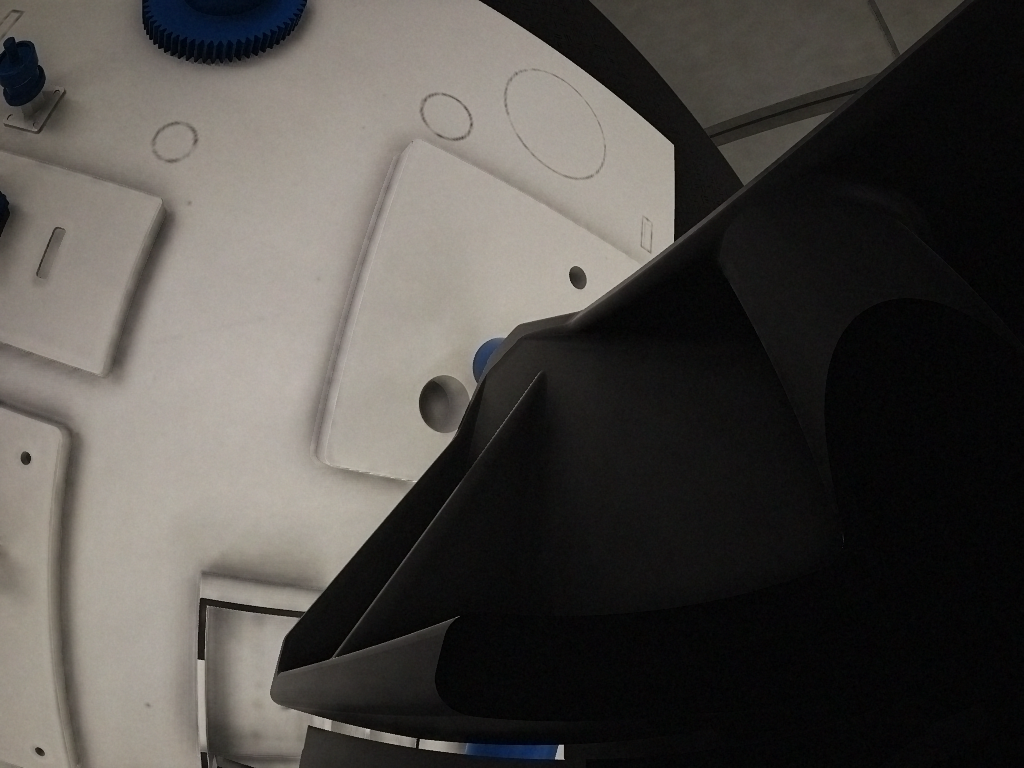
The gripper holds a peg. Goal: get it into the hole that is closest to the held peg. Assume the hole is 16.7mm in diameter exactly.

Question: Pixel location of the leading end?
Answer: [500, 366]
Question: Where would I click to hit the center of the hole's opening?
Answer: [445, 403]
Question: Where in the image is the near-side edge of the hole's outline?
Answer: [419, 407]
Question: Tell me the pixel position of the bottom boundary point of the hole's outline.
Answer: [449, 432]
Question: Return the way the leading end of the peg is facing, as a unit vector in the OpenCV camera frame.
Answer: [-0.34, -0.11, 0.93]
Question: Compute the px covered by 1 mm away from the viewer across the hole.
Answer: 3.0
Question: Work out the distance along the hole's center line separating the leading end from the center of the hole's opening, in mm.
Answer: 16.8
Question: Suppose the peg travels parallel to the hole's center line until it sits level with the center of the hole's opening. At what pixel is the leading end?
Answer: [469, 372]
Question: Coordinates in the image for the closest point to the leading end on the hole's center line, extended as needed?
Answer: [474, 401]
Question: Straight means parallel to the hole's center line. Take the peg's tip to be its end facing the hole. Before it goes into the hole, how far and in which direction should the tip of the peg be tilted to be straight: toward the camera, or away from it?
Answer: 16° toward the camera
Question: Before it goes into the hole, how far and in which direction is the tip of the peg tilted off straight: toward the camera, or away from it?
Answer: 16° away from the camera
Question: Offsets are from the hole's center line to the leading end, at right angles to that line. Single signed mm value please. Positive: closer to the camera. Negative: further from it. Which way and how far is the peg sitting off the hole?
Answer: -9.5
